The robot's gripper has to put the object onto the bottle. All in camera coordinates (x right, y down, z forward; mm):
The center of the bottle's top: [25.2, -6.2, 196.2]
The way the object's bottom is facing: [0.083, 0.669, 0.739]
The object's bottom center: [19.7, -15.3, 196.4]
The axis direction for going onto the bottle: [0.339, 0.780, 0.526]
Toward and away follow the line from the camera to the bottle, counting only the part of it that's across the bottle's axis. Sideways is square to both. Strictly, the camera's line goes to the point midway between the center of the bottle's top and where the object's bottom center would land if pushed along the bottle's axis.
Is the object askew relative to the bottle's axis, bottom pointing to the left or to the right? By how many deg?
Left, 13 degrees

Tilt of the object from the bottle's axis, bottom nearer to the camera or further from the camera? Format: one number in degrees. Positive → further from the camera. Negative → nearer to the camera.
15

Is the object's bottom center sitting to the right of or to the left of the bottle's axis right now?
Left

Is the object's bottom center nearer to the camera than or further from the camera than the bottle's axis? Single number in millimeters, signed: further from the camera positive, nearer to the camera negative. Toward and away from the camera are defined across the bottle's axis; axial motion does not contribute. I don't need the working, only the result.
5.4
